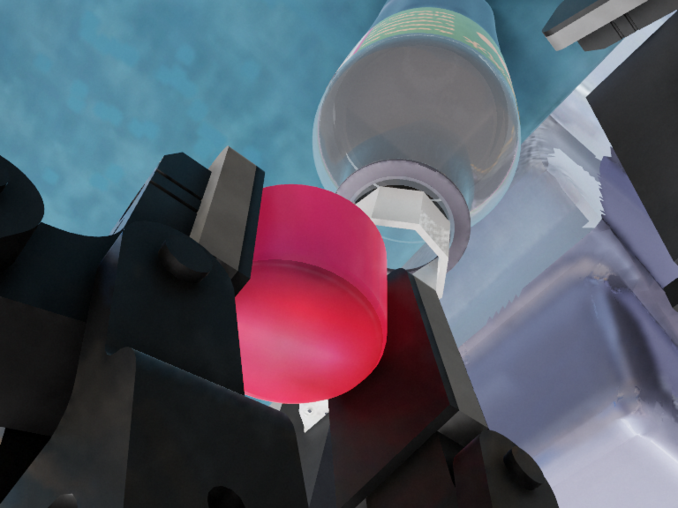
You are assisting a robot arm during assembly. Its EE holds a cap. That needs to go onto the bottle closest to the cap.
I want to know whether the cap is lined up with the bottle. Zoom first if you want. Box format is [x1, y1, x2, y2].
[120, 0, 520, 400]
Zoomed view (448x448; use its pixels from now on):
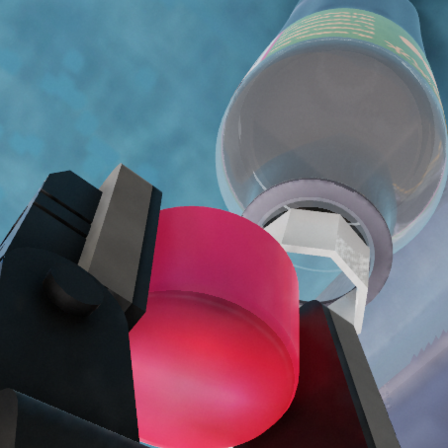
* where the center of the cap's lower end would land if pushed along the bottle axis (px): [227, 227]
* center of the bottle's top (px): [301, 302]
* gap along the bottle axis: 23.3 mm
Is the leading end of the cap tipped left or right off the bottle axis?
left
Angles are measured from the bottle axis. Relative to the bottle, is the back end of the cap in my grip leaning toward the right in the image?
Yes
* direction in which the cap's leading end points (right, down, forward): [0.06, -0.60, 0.80]
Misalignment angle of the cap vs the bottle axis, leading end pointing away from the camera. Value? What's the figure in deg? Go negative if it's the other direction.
-5.8
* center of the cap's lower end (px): [198, 291]
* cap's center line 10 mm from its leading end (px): [191, 335]
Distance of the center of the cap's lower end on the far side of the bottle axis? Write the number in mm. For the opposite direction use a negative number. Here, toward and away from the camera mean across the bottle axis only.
-10.4
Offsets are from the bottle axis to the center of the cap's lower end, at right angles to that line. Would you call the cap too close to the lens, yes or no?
Yes
